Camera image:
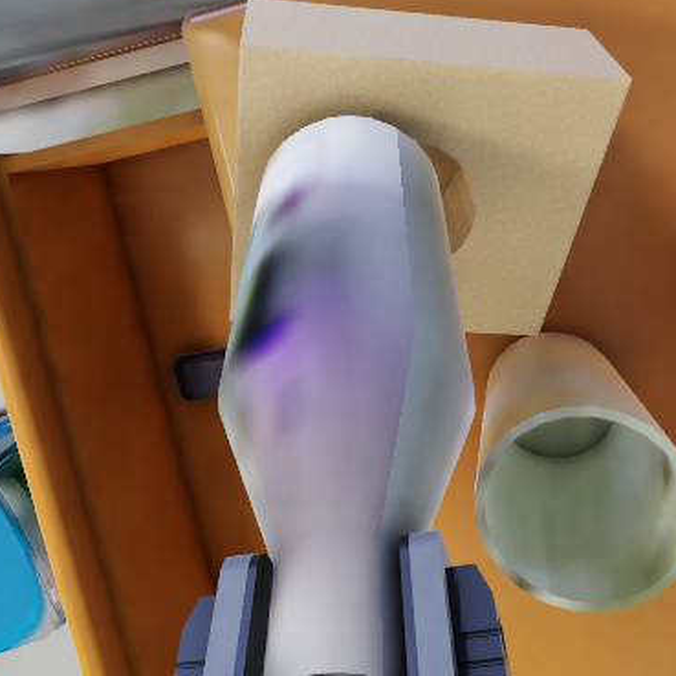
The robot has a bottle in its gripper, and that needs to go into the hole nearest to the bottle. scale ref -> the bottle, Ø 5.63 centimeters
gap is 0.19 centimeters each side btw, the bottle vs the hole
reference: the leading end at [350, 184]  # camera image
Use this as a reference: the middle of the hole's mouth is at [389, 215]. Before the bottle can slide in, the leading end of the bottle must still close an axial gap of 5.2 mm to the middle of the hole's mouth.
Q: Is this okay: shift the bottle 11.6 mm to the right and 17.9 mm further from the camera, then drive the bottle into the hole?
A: No. Tilt the bottle's back end 4° to the right, pivoting on its leading end. Then make that move, and push it straight in.
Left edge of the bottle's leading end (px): [272, 193]
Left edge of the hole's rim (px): [303, 227]
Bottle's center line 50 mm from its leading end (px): [348, 285]
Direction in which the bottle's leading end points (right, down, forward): [0.02, -0.57, 0.82]
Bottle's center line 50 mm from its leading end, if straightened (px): [360, 285]
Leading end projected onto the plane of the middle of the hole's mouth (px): [349, 176]
